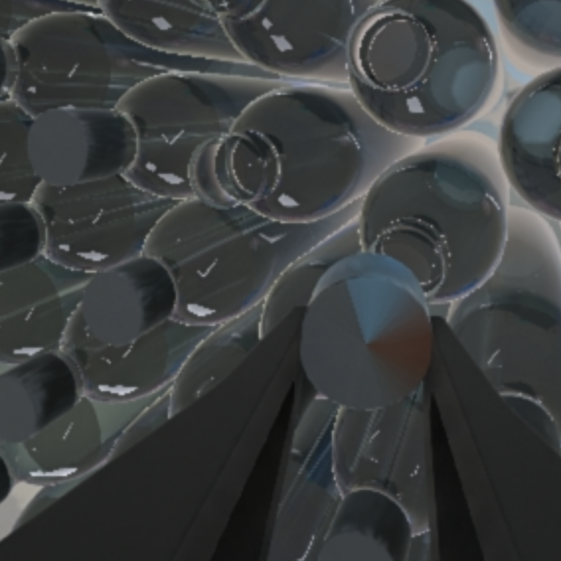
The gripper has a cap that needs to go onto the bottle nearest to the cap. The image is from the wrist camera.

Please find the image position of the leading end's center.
[368, 310]
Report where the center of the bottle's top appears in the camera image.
[398, 275]
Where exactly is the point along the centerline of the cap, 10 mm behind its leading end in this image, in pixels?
[367, 329]
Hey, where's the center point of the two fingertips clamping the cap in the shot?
[367, 332]
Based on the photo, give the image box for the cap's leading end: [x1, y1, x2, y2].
[310, 253, 426, 367]
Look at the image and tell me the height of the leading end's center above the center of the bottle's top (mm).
30
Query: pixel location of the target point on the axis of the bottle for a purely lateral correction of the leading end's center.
[369, 320]
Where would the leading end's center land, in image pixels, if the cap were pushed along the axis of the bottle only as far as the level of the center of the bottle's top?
[398, 267]
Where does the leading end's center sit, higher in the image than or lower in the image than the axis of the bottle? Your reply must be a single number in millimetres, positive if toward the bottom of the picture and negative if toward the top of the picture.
-2
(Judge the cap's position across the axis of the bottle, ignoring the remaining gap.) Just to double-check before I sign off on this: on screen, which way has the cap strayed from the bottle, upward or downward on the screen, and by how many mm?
Upward, 2 mm
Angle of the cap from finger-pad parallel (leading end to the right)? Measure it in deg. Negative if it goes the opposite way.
0
